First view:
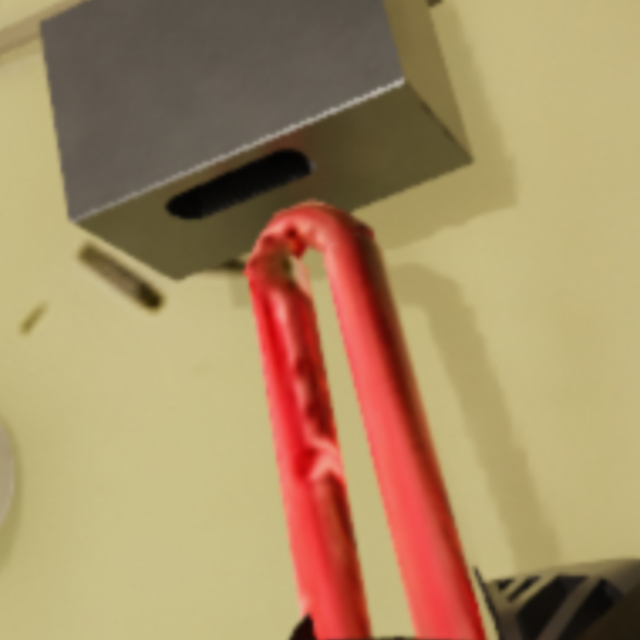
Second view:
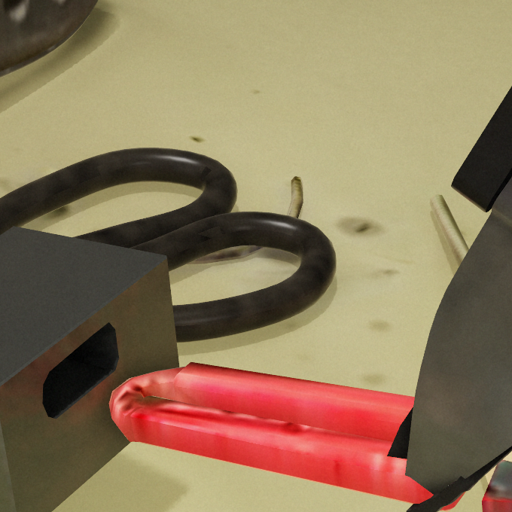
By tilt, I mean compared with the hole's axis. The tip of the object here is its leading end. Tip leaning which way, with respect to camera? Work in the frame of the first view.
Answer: Away from the camera.
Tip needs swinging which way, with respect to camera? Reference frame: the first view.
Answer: Toward the camera.
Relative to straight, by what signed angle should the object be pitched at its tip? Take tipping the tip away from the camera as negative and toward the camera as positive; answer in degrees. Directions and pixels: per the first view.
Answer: +3°
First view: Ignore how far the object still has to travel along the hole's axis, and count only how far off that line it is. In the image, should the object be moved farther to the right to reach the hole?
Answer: No
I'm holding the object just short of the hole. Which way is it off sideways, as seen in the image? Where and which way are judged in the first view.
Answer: Right.
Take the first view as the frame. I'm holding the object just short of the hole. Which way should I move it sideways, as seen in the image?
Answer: Left.
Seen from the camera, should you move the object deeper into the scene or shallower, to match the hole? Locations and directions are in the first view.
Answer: Shallower
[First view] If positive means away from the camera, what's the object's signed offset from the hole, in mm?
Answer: +5.2 mm
